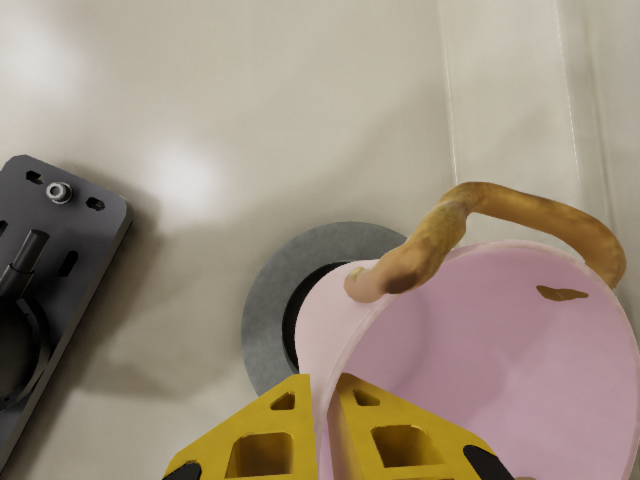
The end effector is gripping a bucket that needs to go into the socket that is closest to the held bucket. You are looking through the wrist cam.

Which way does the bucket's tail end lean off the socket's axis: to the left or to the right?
Right

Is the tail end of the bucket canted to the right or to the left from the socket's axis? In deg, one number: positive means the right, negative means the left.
11

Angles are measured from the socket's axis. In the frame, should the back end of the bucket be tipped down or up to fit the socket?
up

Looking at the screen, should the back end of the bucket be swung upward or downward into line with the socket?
upward

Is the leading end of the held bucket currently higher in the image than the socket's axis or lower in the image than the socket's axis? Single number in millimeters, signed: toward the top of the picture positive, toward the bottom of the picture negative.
2.8
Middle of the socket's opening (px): (353, 331)
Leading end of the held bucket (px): (364, 330)
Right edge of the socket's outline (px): (422, 330)
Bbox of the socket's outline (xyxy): [281, 260, 422, 405]
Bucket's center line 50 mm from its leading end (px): (417, 371)
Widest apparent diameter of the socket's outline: 146 px
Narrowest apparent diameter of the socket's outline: 140 px
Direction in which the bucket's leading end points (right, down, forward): [-0.27, -0.06, 0.96]
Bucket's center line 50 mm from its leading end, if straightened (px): (393, 349)
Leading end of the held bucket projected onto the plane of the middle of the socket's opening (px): (356, 325)
